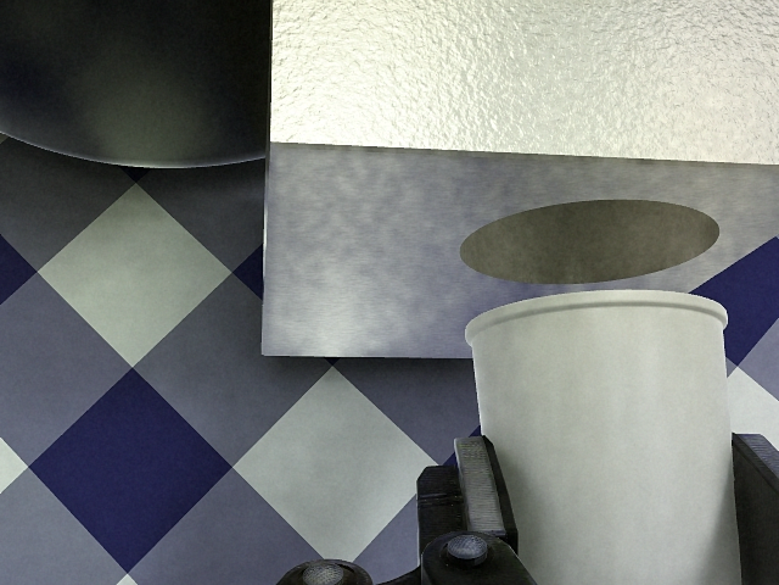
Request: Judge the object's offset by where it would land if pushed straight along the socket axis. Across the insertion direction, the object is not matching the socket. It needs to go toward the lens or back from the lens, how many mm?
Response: Back from the lens, 4.6 mm.
